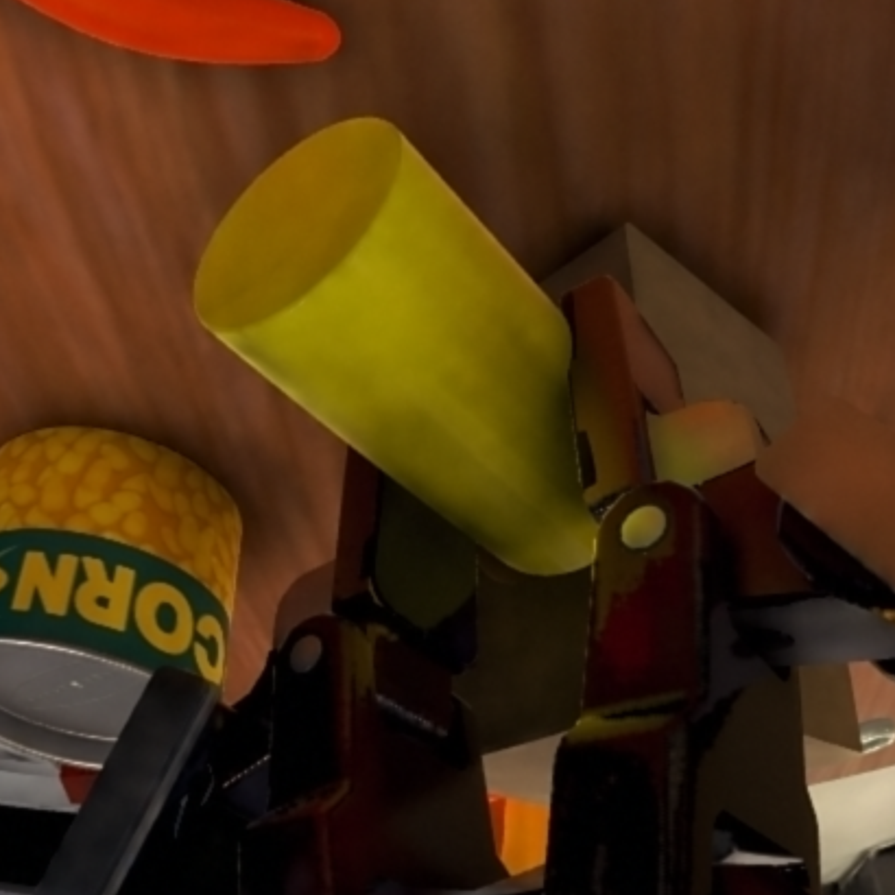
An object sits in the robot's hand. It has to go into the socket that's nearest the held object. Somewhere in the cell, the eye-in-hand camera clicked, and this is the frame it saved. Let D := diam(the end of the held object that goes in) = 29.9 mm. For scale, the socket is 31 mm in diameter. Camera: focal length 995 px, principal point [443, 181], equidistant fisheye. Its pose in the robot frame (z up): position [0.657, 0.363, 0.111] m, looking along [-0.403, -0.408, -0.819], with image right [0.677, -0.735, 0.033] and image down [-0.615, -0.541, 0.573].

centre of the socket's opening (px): [538, 490]
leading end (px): [570, 480]
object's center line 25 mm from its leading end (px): [471, 390]
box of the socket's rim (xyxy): [469, 400, 615, 583]
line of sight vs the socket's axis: 52°
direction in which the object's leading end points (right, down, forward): [0.58, 0.64, 0.50]
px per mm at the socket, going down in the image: 6.4
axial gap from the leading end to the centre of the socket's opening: 5.4 mm
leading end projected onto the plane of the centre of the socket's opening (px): [595, 494]

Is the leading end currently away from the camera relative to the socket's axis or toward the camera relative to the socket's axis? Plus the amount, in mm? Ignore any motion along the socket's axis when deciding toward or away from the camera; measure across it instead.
12.1 mm toward

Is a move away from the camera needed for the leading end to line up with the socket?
yes

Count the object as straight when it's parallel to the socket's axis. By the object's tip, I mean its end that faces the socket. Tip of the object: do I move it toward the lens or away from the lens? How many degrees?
Toward the lens, 9°

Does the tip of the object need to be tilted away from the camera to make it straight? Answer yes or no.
no

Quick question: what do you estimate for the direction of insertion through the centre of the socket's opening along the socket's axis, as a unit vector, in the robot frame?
[0.00, -1.00, 0.00]

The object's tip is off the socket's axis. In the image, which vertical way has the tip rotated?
Down

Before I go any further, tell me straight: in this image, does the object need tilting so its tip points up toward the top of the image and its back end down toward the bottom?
Yes

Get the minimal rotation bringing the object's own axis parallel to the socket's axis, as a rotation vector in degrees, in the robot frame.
[-2, 0, 12]

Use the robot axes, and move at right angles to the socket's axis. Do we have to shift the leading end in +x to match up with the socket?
no

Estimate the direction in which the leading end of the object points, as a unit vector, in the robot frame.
[-0.21, -0.98, -0.03]
